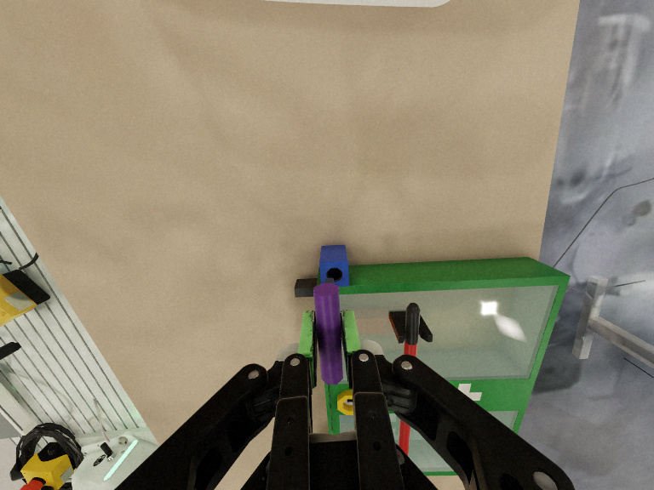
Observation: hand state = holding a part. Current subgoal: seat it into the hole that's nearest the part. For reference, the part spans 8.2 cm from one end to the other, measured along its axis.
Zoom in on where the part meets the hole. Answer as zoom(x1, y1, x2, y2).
zoom(300, 230, 400, 330)
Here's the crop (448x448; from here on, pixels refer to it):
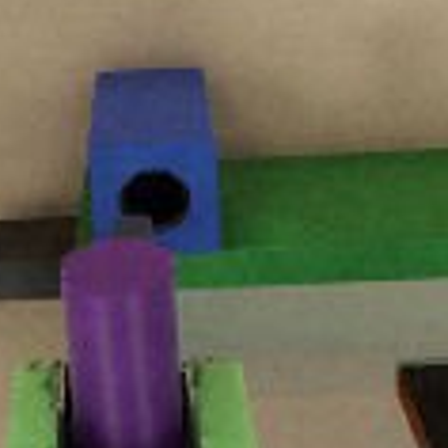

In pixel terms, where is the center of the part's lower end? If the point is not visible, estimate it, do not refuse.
(133, 227)

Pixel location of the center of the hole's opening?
(154, 201)

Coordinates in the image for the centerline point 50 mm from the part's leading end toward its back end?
(132, 369)

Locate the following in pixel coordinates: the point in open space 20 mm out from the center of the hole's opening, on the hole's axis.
(156, 246)

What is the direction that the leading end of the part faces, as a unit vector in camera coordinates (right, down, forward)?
[0.01, -0.32, 0.95]

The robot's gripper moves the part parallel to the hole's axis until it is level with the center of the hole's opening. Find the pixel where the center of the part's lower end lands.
(133, 211)

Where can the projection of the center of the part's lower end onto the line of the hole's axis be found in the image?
(155, 217)

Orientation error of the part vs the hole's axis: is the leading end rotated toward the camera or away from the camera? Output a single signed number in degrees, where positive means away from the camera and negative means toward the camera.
0

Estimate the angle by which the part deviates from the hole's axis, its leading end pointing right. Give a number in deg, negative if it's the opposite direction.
0

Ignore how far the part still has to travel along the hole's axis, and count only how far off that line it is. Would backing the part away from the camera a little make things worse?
Yes

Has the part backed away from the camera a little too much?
Yes
